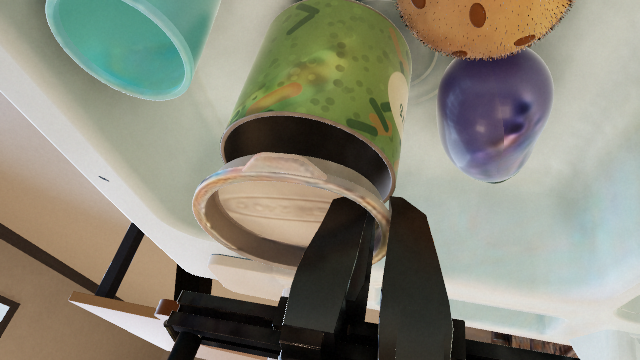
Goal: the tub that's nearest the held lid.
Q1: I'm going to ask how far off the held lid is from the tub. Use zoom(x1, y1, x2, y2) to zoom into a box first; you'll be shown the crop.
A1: zoom(150, 0, 510, 360)
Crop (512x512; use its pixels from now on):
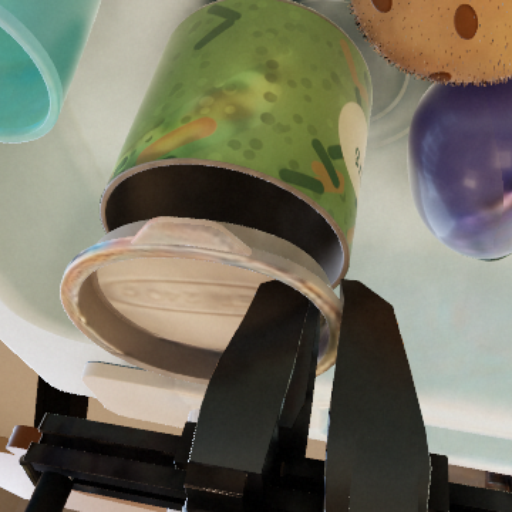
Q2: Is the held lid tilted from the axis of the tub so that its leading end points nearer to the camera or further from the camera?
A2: Further
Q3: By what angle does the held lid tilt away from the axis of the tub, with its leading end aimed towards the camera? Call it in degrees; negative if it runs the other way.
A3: -4.0
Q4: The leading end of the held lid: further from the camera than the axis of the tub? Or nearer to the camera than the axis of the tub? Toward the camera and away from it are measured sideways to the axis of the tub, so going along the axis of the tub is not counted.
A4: Nearer
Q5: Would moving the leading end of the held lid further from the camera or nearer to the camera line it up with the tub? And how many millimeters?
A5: Further, 1.3 mm
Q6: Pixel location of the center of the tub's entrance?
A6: (222, 245)
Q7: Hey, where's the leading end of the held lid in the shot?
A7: (210, 291)
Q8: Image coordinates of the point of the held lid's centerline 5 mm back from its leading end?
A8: (206, 309)
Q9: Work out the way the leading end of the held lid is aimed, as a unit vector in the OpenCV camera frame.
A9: [0.15, -0.81, 0.57]
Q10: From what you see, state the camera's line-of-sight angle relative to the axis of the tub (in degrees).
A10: 58.4°
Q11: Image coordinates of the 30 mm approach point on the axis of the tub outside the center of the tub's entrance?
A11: (190, 357)
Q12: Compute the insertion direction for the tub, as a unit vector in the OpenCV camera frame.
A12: [0.22, -0.83, 0.52]
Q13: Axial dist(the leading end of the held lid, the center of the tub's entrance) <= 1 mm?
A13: No
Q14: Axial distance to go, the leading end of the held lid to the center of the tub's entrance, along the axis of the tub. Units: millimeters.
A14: 13.6 mm
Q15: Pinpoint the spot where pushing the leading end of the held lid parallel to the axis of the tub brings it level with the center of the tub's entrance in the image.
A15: (223, 243)
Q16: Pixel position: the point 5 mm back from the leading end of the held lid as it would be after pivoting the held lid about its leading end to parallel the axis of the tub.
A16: (204, 309)
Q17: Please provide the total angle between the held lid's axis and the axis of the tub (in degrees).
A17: 5.2°
